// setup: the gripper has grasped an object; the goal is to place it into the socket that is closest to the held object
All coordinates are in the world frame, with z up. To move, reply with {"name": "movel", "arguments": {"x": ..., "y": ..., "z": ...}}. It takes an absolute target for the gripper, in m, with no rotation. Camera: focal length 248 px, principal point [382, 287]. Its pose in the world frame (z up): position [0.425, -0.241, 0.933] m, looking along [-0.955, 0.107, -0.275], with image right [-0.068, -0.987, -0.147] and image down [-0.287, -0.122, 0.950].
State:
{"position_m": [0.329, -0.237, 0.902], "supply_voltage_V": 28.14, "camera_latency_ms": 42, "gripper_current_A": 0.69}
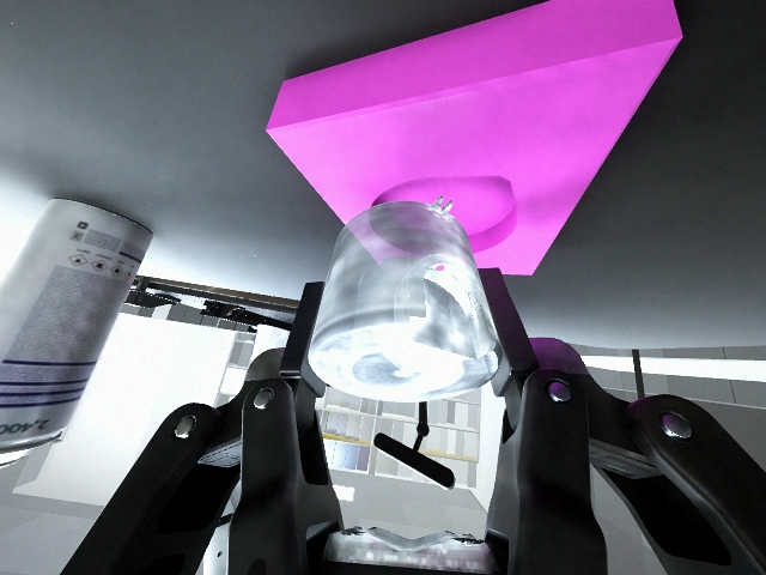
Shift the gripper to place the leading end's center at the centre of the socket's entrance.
{"name": "movel", "arguments": {"x": 0.334, "y": -0.251, "z": 0.887}}
